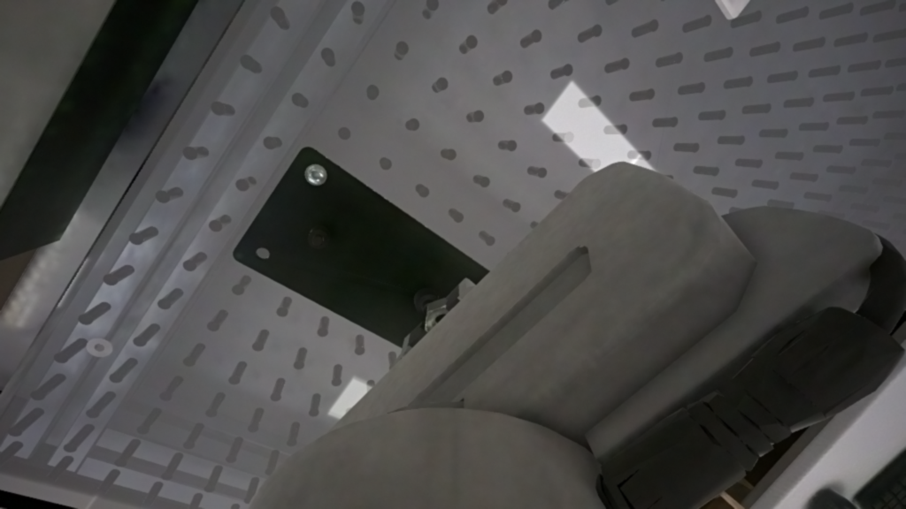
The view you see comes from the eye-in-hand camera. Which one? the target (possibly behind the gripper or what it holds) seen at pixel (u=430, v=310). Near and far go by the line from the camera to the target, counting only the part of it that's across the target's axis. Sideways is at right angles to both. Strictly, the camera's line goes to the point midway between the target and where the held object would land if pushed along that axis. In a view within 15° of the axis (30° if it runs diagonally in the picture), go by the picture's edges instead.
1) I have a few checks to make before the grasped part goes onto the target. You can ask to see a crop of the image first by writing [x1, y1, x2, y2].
[390, 270, 490, 370]
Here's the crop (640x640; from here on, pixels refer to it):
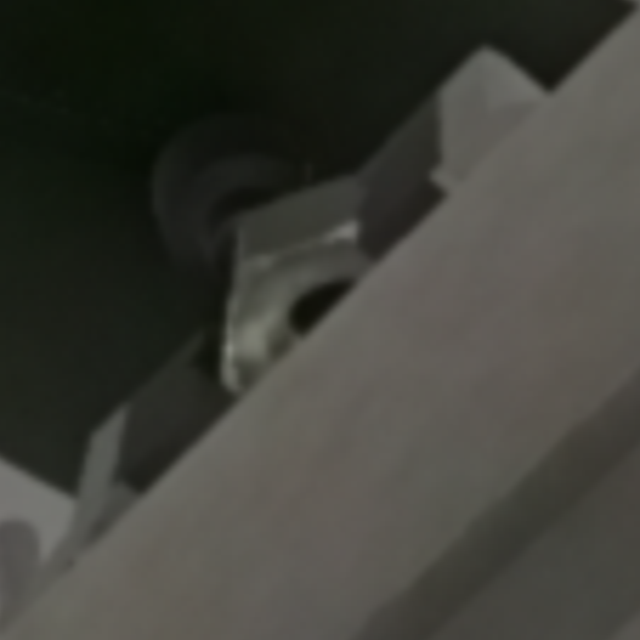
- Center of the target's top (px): [257, 254]
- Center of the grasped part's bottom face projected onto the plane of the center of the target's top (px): [322, 233]
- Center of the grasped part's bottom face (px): [346, 284]
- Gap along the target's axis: 10 mm
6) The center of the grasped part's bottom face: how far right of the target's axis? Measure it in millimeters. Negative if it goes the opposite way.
6
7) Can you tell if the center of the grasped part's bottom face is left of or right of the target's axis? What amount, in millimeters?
Right, 6 mm
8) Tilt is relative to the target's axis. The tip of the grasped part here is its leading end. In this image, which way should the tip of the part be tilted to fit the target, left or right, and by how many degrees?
Left, 11 degrees
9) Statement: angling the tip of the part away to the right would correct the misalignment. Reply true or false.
false
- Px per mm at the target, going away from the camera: 10.2
